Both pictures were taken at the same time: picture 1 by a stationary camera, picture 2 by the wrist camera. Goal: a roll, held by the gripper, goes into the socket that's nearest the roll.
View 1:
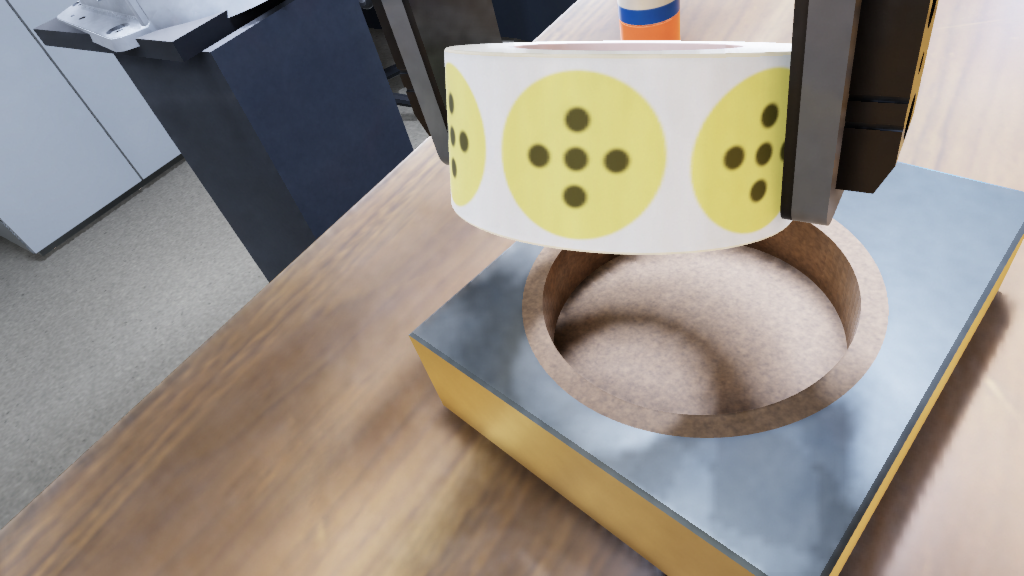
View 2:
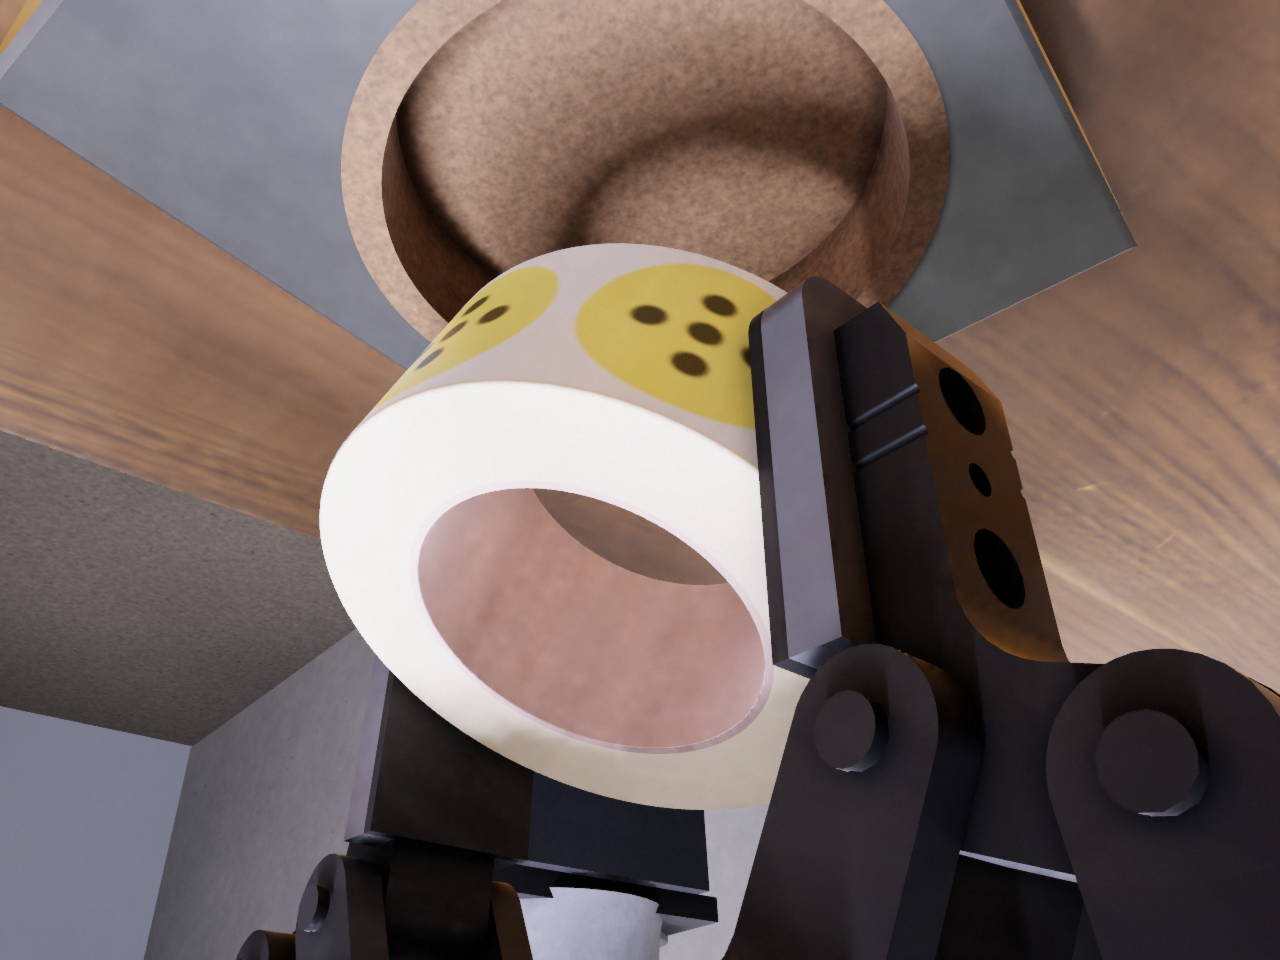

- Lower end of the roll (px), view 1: [615, 198]
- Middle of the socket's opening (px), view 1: [690, 285]
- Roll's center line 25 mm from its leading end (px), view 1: [624, 60]
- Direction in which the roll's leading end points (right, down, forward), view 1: [0.01, 0.92, 0.39]
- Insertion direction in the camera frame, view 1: [0.20, 0.69, 0.69]
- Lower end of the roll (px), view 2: [660, 472]
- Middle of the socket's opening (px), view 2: [646, 221]
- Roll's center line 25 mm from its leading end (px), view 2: [592, 614]
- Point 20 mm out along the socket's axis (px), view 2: [652, 333]
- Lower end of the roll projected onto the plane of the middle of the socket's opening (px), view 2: [651, 303]
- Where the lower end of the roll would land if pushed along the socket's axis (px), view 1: [627, 303]
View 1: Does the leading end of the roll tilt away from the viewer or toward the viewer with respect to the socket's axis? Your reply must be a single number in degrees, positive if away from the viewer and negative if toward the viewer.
-23
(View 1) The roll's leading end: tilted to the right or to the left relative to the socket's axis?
Left
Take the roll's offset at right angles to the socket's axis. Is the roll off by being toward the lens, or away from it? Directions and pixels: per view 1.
Toward the lens, 4.6 mm.
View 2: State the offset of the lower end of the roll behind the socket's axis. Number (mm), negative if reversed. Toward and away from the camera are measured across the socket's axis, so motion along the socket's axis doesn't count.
+14.9
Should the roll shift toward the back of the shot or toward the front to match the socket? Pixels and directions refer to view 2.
Toward the front
